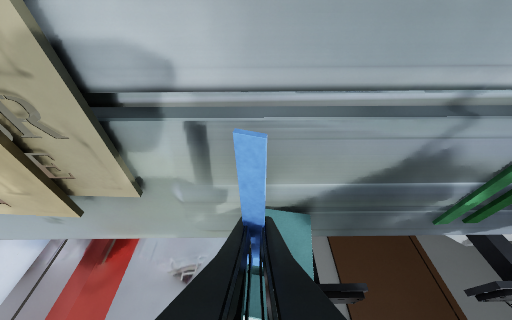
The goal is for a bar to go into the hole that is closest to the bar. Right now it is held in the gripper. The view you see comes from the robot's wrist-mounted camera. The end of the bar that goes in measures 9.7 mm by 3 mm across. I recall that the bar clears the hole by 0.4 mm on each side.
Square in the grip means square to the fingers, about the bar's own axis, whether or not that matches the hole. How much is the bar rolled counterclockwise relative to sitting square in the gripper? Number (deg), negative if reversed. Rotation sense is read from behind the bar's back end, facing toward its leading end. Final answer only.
-9
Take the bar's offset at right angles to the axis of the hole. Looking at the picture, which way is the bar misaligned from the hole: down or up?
Up
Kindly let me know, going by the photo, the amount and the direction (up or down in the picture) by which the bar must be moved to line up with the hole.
Down, 2.8 mm
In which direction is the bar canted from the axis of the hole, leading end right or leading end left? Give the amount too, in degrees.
right, 1°
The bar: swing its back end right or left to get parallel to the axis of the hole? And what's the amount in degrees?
right, 1°
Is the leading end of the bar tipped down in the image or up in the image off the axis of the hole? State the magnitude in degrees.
down, 7°
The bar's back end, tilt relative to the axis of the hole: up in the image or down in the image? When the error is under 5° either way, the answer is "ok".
up
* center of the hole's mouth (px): [256, 271]
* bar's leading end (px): [255, 263]
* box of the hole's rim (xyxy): [247, 266, 265, 276]
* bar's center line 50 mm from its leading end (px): [254, 209]
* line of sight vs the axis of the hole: 14°
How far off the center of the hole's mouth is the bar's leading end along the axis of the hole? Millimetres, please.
Can't tell exactly when looking along the axis: about 1 to 15 mm. A look from the side would settle it.
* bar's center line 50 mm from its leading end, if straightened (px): [255, 222]
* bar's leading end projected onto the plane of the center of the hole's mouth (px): [255, 266]
